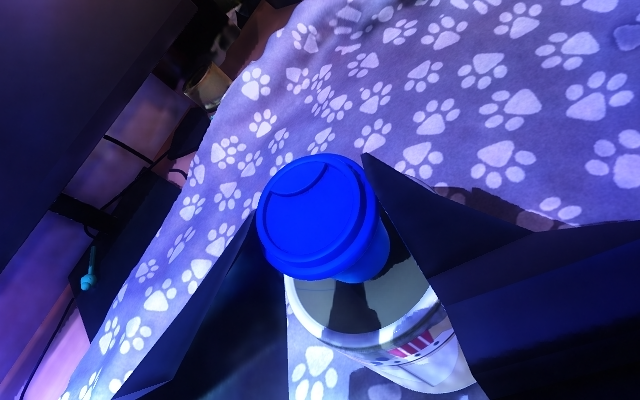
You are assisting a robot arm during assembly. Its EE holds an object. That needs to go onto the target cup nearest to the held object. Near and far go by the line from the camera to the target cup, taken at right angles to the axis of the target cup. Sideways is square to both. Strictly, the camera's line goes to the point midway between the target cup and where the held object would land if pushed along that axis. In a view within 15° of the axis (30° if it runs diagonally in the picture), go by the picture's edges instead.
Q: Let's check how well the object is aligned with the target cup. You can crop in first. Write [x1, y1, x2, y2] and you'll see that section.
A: [220, 30, 590, 400]
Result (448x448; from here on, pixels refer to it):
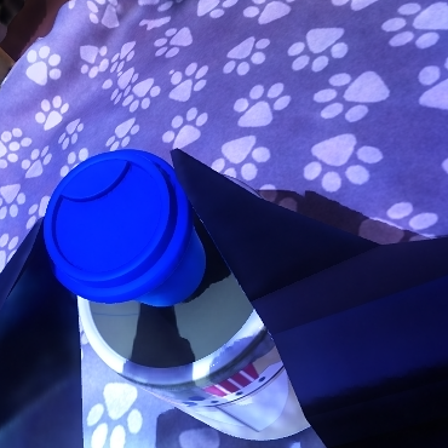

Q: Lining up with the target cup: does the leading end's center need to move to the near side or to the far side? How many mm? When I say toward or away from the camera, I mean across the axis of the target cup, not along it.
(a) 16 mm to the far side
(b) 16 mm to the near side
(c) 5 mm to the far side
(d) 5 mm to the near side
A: c

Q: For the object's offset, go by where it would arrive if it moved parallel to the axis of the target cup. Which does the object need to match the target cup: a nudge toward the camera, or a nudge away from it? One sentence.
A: It needs a nudge away from the camera.

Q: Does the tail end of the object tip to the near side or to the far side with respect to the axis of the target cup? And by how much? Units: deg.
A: Near side, 14 degrees
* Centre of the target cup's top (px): (167,265)
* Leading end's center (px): (164,264)
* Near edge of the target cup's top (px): (257,335)
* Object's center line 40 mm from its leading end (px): (111,219)
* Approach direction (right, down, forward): [0.56, 0.47, 0.68]
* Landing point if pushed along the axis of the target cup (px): (176,273)
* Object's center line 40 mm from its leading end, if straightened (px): (86,204)
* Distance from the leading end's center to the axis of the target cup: 5 mm
